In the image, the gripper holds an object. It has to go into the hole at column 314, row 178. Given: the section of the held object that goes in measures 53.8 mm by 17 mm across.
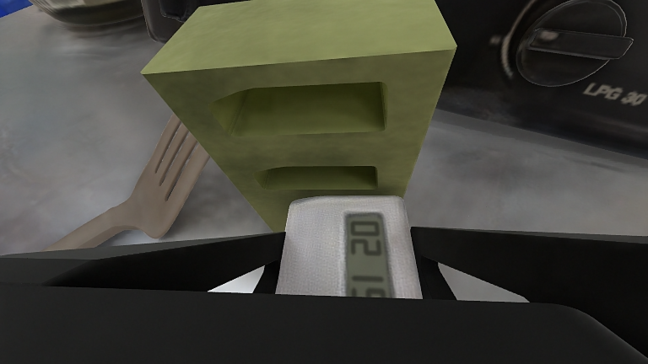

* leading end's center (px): (346, 203)
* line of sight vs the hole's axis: 56°
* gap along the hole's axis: 3.5 mm
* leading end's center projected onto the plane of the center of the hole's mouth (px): (346, 197)

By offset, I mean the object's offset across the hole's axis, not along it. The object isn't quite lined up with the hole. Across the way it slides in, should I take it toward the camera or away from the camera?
toward

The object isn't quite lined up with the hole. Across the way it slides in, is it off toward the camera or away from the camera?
away

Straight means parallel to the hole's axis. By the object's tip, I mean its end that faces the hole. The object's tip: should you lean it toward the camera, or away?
toward

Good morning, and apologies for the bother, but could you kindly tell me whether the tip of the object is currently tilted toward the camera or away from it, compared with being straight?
Away
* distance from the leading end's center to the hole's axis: 20.9 mm
